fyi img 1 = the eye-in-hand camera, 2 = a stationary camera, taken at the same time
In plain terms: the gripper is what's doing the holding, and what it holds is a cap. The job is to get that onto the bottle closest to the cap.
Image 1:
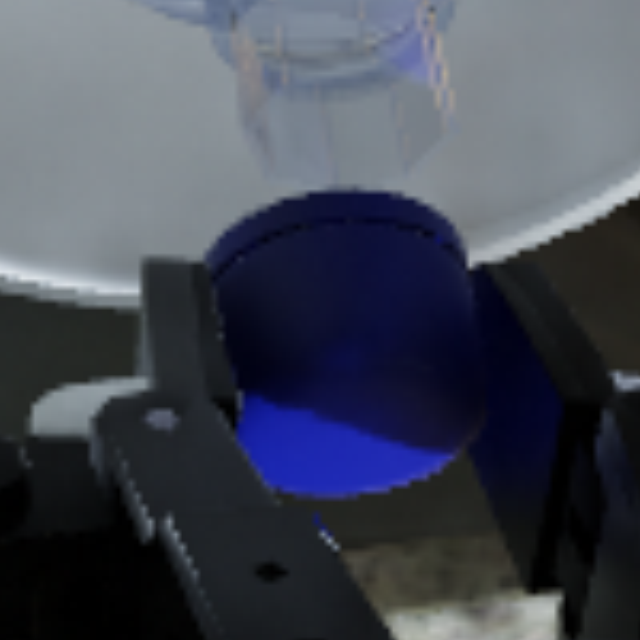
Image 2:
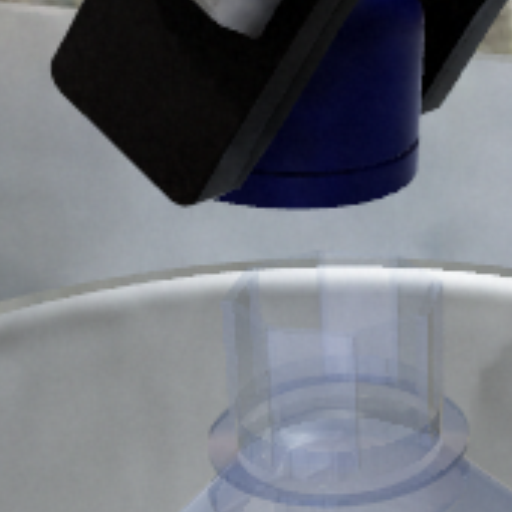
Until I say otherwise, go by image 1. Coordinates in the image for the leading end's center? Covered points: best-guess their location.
(333, 276)
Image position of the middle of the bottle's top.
(352, 133)
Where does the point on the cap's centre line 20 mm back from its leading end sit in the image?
(351, 422)
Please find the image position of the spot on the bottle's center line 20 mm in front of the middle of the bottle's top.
(374, 275)
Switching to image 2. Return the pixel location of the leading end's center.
(284, 158)
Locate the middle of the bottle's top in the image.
(334, 290)
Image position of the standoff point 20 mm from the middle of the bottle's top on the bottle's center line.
(329, 133)
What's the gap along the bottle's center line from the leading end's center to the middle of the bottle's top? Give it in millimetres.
14.4 mm
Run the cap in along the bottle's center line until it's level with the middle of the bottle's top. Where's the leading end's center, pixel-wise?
(289, 266)
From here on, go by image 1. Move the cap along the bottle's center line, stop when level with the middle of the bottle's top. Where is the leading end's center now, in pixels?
(319, 178)
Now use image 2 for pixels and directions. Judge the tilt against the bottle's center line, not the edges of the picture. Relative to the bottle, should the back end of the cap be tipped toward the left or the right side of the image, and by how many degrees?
Toward the left side, 3 degrees
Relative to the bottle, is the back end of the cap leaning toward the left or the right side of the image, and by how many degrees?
Toward the right side, 3 degrees
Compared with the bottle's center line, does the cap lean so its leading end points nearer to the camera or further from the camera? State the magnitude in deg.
Further, 1°
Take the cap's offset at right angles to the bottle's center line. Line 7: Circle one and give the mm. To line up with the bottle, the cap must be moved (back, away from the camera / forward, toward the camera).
Forward, toward the camera, 7.5 mm
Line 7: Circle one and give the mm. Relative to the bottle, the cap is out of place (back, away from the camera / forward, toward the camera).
Back, away from the camera, 7.5 mm
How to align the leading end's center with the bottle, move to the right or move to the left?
Right
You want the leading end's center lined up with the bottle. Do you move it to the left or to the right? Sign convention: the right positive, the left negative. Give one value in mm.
+5.3
